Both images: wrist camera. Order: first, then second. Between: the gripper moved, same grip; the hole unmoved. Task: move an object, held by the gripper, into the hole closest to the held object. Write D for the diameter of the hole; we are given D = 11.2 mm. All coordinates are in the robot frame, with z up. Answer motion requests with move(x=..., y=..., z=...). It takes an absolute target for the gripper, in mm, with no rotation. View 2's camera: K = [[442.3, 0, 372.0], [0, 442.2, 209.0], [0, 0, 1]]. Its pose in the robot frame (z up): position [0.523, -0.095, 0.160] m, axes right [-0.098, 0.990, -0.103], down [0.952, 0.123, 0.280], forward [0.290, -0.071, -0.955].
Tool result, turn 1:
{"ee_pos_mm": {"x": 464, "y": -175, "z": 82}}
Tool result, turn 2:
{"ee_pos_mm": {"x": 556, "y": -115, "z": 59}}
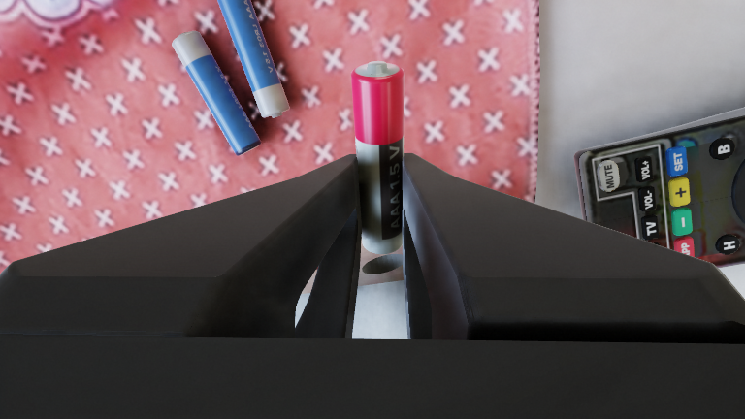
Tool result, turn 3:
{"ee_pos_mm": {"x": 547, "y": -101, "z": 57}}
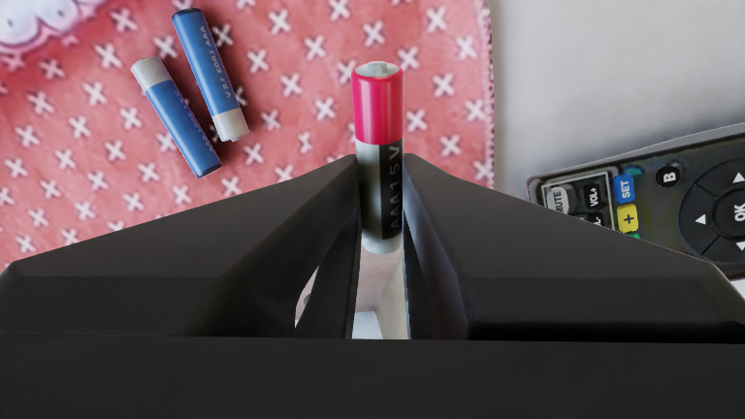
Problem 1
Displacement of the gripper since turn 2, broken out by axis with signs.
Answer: {"x": -9, "y": 14, "z": -2}

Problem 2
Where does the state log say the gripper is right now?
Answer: {"x": 547, "y": -101, "z": 57}
